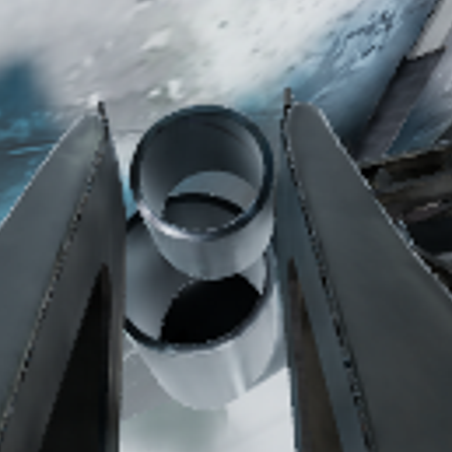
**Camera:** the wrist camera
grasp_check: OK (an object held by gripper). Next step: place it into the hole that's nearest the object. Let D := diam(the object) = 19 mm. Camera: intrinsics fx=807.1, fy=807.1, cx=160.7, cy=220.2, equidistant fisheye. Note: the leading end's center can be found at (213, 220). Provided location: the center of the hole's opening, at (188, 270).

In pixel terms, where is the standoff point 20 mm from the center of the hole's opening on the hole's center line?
(173, 222)
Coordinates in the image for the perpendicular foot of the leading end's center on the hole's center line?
(186, 263)
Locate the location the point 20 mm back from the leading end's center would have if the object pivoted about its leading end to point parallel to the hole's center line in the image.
(202, 163)
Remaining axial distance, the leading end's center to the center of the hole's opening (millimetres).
3.4 mm
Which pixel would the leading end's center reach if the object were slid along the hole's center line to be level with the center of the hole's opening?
(214, 228)
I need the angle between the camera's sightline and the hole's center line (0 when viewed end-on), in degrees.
20.3°
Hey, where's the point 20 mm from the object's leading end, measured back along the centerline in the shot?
(203, 179)
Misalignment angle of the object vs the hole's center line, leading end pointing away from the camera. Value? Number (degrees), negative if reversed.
6.9
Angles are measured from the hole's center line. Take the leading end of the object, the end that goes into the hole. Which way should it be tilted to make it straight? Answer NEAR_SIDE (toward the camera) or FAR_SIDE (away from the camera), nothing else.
NEAR_SIDE
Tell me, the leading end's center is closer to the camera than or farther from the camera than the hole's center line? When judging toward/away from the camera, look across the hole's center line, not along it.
Farther
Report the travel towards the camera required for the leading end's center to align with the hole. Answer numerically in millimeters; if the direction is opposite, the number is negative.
6.0
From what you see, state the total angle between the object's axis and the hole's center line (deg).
7.0°
